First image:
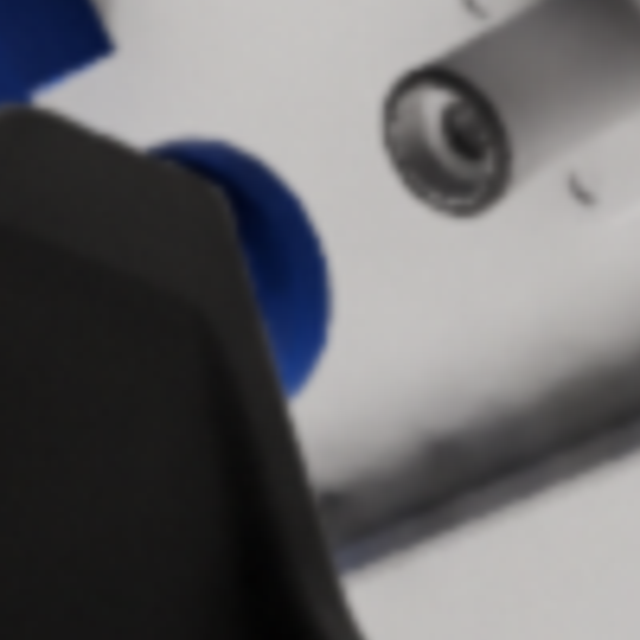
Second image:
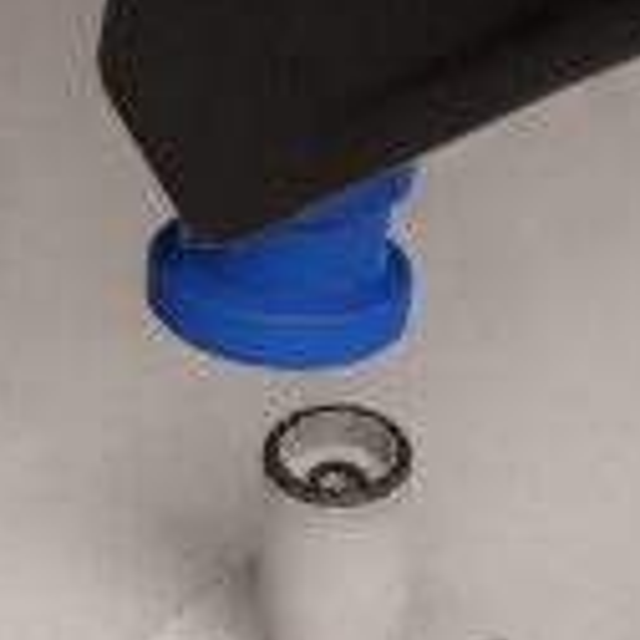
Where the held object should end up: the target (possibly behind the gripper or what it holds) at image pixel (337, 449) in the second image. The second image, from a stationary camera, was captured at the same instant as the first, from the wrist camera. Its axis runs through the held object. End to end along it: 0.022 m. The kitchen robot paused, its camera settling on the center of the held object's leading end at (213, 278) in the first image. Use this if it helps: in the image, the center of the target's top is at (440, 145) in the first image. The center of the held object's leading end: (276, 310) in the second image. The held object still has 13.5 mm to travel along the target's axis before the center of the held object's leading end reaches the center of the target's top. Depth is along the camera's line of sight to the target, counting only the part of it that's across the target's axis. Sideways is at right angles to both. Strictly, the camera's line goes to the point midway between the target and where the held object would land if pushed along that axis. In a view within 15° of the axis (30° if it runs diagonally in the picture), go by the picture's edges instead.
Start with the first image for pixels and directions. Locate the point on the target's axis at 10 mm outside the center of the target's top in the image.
(320, 217)
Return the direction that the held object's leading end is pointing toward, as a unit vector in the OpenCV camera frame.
[0.50, -0.06, 0.86]
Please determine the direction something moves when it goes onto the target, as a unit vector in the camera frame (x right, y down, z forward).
[0.62, -0.24, 0.75]
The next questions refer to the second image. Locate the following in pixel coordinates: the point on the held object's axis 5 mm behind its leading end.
(285, 229)
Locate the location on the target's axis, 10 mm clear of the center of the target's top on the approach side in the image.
(340, 313)
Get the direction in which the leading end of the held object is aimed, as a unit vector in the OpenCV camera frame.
[-0.10, 0.87, 0.48]
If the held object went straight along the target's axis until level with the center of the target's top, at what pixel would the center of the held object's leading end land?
(273, 496)
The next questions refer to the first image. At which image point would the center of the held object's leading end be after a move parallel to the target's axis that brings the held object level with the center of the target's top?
(379, 180)
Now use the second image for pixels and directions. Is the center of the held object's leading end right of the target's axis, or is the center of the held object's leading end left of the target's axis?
Left
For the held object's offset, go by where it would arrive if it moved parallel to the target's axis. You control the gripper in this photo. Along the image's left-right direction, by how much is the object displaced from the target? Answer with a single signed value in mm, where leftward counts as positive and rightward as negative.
+3.5 mm
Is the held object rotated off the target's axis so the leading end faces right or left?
Left
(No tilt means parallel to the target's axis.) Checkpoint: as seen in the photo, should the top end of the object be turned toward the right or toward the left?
left
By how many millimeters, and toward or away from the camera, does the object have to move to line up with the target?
4.0 mm away from the camera.
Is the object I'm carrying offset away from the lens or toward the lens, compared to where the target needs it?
It's offset toward the lens.
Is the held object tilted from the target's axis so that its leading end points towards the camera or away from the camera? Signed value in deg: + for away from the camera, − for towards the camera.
-13
